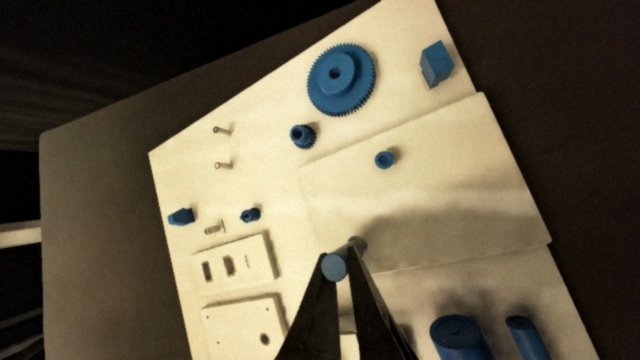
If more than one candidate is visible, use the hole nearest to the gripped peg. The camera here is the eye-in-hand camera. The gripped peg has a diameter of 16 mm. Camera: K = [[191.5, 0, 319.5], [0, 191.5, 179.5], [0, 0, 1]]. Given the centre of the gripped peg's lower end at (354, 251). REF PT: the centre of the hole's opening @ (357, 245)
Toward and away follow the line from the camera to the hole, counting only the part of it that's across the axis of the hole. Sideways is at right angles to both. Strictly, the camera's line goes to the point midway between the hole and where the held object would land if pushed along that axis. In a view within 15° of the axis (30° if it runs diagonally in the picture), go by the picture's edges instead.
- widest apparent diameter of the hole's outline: 21 px
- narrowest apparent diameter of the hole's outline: 19 px
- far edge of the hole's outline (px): (352, 254)
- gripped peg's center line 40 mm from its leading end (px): (338, 263)
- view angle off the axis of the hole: 20.9°
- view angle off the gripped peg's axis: 18.3°
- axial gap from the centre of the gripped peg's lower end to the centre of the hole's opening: 4.4 mm
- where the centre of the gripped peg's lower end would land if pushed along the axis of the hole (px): (355, 249)
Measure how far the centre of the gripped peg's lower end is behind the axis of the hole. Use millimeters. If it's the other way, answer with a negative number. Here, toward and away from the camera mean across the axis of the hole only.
+3.3
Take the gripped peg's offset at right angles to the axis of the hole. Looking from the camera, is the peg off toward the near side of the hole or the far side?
Far side
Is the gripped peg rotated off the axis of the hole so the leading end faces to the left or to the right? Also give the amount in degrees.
right, 6.5°
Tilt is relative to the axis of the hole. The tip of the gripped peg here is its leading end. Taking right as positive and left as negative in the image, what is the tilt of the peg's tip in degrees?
6.5°
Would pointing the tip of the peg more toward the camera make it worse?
No
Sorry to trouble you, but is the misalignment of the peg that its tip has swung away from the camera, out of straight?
Yes
